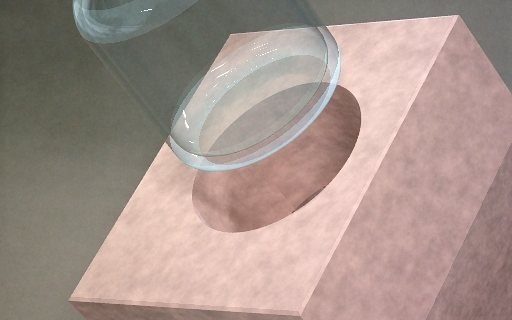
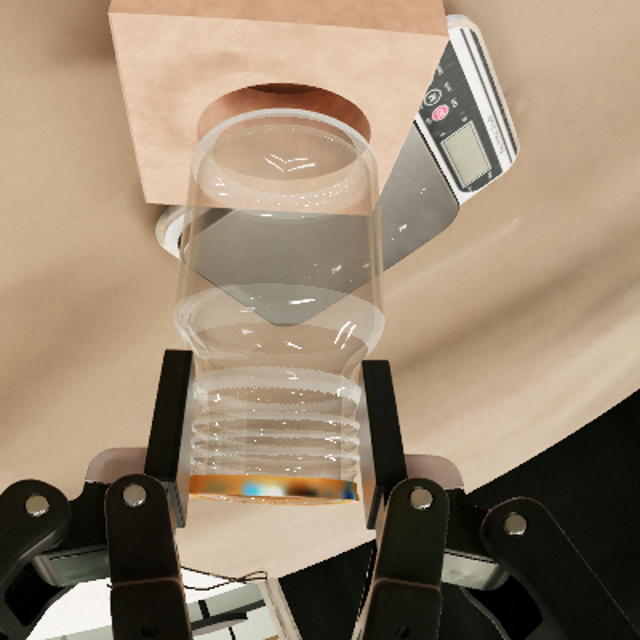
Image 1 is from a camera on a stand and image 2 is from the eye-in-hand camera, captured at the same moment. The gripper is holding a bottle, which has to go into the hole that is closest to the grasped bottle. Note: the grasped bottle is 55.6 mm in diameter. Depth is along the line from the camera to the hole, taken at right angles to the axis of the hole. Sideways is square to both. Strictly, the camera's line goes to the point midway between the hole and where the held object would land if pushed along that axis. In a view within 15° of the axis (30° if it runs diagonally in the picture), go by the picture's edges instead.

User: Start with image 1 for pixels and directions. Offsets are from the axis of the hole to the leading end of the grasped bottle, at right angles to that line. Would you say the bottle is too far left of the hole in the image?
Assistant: No

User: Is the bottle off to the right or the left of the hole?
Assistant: It's off to the right.

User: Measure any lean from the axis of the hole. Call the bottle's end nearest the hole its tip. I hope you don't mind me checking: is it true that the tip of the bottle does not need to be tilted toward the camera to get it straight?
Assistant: Yes

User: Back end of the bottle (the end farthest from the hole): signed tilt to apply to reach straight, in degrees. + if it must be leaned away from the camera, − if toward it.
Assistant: -3°

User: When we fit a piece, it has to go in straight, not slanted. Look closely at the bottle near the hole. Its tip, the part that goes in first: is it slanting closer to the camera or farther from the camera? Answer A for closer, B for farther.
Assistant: A

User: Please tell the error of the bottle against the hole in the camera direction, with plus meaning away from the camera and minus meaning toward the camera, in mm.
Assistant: +4.1 mm

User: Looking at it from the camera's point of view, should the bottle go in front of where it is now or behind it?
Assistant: front

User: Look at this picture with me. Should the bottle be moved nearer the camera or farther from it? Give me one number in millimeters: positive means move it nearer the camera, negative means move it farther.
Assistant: +4.1 mm
